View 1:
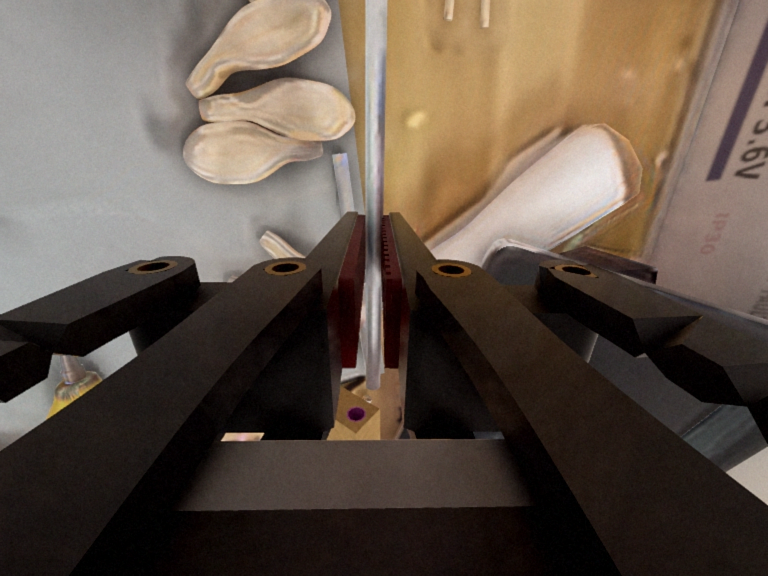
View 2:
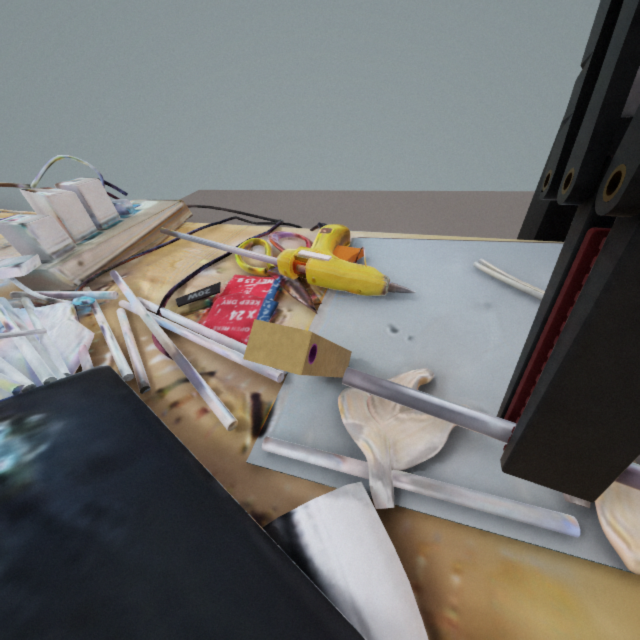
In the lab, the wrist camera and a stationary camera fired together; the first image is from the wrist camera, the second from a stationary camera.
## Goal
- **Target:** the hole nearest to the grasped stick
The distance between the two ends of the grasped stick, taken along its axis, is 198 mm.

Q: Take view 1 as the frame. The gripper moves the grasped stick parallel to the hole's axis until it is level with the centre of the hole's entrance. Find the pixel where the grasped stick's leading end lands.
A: [373, 413]

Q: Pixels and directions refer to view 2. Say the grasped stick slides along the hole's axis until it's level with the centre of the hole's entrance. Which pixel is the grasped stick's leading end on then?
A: [304, 364]

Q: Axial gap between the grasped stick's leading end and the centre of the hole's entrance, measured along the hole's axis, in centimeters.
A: 1.76 cm

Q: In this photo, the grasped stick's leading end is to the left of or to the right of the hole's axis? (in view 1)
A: right

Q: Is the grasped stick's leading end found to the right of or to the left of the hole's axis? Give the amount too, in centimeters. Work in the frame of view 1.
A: 0.83 cm right

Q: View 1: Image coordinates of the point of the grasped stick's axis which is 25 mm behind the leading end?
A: [373, 338]

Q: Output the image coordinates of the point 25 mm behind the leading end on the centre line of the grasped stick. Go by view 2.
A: [409, 397]

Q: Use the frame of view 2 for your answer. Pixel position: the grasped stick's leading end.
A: [344, 375]

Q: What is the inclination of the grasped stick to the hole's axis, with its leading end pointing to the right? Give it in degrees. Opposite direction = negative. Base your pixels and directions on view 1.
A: -1

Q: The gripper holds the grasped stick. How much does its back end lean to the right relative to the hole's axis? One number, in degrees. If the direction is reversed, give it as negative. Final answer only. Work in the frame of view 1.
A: 1

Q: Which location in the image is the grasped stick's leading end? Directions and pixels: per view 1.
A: [372, 385]

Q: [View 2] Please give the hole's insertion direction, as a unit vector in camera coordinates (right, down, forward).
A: [-0.92, -0.18, 0.35]

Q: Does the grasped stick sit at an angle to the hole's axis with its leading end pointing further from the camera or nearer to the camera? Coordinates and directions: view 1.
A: nearer

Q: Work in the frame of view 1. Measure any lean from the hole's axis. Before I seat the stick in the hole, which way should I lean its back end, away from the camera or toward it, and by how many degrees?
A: Toward the camera, by 5 degrees.

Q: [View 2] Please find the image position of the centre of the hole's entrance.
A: [312, 353]

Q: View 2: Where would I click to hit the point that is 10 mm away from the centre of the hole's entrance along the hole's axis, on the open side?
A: [334, 359]

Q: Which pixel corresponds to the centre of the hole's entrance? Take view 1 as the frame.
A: [356, 414]

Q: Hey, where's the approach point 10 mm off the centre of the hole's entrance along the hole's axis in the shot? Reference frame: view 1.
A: [355, 398]

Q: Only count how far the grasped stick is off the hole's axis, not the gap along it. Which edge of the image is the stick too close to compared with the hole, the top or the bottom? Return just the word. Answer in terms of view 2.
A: bottom

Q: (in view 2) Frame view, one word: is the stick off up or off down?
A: down

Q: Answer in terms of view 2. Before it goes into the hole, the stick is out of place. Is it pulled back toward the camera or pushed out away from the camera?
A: Pulled back

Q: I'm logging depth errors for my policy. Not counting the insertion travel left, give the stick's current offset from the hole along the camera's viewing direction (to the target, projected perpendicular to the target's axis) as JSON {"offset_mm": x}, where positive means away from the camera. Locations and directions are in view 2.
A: {"offset_mm": -6.4}

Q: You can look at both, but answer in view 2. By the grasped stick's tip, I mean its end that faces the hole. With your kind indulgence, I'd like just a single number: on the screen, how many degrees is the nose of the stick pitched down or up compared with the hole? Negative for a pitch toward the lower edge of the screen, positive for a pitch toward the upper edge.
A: +4°

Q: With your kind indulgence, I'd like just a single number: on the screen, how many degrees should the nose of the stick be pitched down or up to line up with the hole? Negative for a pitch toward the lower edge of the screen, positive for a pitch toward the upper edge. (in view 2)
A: -4°
